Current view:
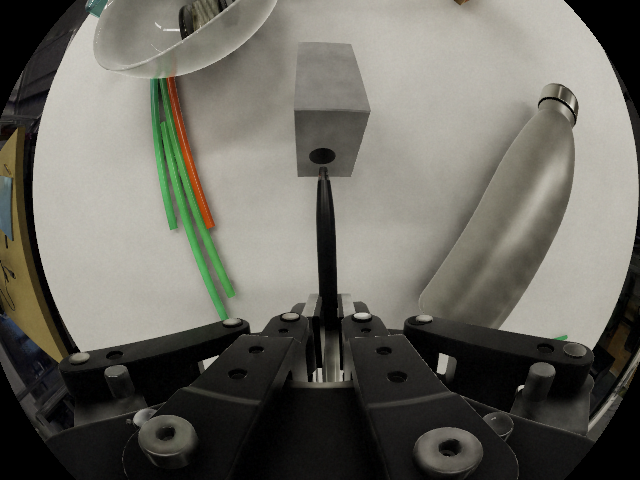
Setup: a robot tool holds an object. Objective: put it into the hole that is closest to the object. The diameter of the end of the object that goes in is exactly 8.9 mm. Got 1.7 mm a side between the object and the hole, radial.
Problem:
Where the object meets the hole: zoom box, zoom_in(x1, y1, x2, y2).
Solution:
zoom_in(270, 140, 380, 250)
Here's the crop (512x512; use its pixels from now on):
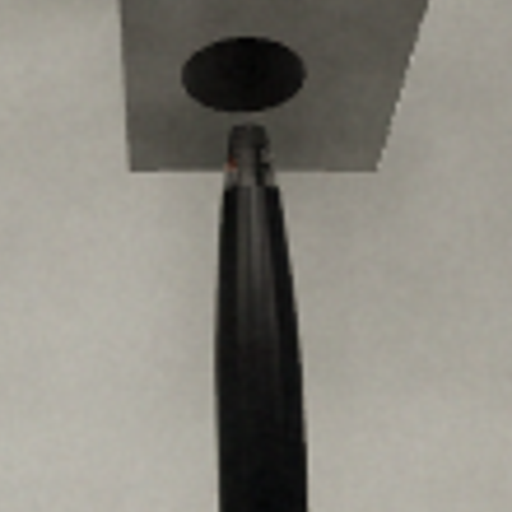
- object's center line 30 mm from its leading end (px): (260, 423)
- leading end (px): (247, 125)
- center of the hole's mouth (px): (243, 76)
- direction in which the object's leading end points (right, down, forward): [-0.04, -1.00, -0.06]
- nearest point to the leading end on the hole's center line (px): (245, 102)
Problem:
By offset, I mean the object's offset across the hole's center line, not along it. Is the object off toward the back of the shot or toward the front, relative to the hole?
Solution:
Toward the back
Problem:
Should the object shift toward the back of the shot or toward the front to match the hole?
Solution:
Toward the front
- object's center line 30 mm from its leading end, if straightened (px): (261, 403)
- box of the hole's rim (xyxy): [181, 37, 305, 112]
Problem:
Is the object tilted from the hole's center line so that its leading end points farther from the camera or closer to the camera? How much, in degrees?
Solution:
closer, 21 degrees
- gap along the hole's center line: 0.32 cm
